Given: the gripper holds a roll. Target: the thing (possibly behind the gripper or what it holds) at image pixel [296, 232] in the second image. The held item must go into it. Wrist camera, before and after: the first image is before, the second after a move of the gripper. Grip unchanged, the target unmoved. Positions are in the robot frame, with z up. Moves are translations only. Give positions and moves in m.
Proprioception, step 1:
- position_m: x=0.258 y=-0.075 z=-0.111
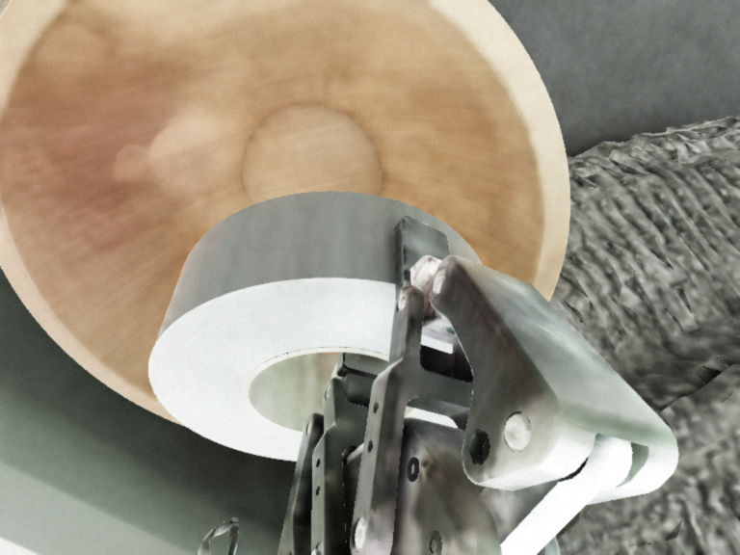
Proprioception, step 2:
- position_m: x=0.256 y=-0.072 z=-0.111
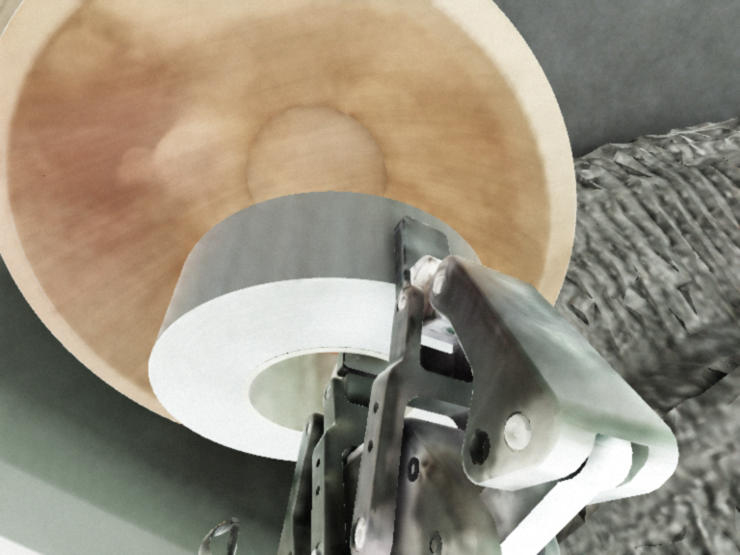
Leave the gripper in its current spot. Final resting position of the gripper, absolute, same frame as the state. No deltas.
x=0.256 y=-0.072 z=-0.111
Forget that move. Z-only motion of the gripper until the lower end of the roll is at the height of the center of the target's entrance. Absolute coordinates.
x=0.256 y=-0.072 z=-0.176
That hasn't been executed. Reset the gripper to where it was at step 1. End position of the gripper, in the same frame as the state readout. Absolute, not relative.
x=0.258 y=-0.075 z=-0.111
